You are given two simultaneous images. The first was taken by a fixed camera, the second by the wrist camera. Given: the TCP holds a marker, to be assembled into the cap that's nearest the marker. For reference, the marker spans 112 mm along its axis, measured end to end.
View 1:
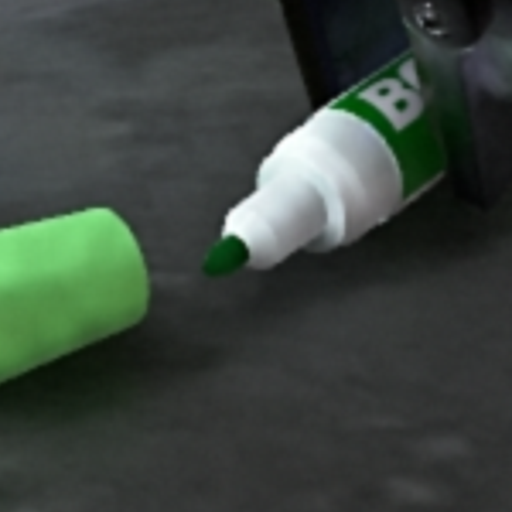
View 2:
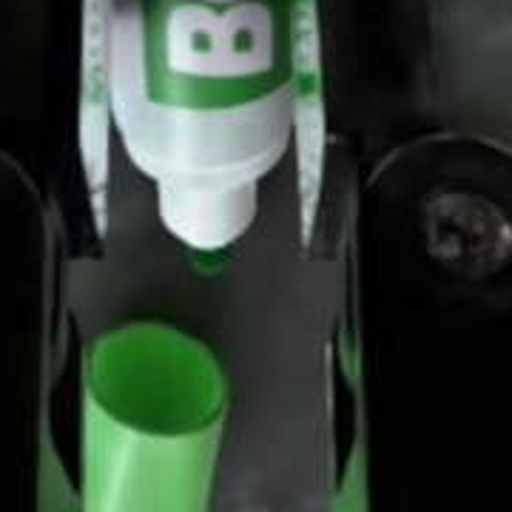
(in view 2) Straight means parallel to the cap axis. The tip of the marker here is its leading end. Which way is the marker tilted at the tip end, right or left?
Right

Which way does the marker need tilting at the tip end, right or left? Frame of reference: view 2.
Left

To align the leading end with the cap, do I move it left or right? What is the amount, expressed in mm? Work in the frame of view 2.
Left, 2.3 mm

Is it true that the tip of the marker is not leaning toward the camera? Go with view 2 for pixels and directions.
Yes

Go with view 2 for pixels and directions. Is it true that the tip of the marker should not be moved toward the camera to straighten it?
No

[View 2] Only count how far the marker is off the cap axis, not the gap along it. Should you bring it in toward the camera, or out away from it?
In toward the camera
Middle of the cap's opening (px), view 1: (114, 266)
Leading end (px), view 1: (206, 271)
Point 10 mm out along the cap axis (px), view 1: (180, 244)
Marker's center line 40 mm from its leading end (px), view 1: (391, 137)
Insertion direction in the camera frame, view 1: [-0.82, 0.26, -0.51]
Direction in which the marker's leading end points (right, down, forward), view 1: [-0.68, 0.45, -0.58]
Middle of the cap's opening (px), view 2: (157, 376)
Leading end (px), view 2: (209, 269)
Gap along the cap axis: 12.3 mm
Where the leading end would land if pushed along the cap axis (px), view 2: (185, 357)
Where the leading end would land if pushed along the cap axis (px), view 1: (126, 299)

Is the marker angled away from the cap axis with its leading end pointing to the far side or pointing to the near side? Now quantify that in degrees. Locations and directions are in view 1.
Near side, 5°
